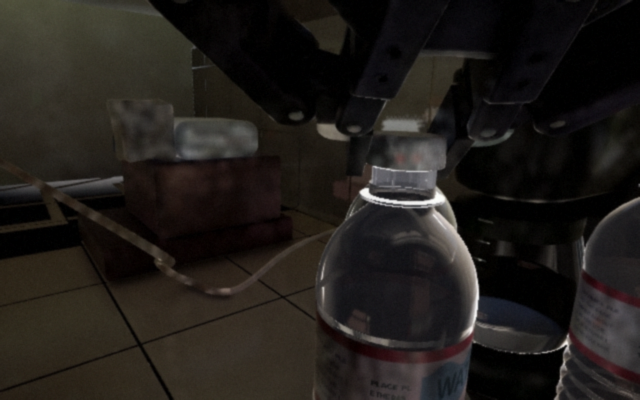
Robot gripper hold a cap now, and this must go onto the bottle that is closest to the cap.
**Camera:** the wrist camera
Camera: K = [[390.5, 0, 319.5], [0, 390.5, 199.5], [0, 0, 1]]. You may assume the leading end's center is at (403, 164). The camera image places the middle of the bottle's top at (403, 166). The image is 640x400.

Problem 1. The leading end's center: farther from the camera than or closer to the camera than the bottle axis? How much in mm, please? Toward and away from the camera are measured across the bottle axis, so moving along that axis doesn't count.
Hard to tell from this view: probably between 9 mm closer and 2 mm farther. I'd look again from closer, or from another side.
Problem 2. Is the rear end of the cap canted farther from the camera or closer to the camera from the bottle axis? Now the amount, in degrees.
0°
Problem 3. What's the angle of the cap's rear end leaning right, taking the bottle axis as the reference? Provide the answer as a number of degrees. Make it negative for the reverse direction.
1
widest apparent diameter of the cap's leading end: 81 px
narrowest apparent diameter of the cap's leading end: 12 px
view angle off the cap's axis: 82°
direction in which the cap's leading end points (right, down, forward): [-0.04, 0.97, 0.25]
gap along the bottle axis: 1 mm
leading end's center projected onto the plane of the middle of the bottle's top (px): (403, 166)
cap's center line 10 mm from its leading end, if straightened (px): (405, 137)
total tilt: 1°
